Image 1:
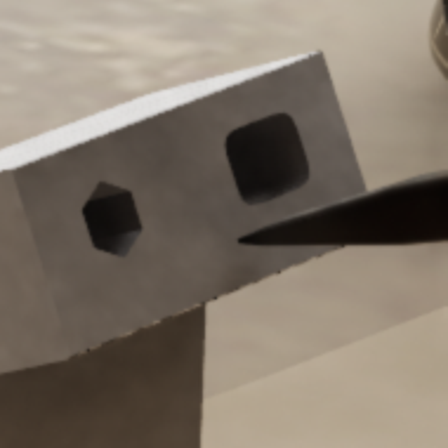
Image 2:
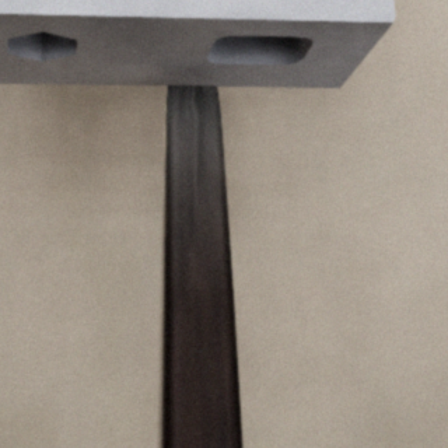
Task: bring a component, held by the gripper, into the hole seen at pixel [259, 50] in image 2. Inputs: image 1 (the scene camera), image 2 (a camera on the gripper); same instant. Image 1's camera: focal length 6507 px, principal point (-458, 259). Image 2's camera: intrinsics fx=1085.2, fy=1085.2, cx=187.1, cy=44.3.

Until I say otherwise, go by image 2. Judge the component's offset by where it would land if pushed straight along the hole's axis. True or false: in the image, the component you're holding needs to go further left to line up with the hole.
False

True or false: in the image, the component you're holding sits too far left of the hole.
True

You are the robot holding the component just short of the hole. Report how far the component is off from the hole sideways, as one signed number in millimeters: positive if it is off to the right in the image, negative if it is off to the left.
-7 mm

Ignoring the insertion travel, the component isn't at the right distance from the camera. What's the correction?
Bring it closer to the camera.

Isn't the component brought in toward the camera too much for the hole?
No

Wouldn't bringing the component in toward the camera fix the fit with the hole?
Yes

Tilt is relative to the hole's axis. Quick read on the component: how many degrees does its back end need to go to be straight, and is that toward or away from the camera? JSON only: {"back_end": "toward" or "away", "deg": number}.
{"back_end": "toward", "deg": 3}

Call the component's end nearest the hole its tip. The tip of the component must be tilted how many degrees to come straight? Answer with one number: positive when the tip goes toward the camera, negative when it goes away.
-3°
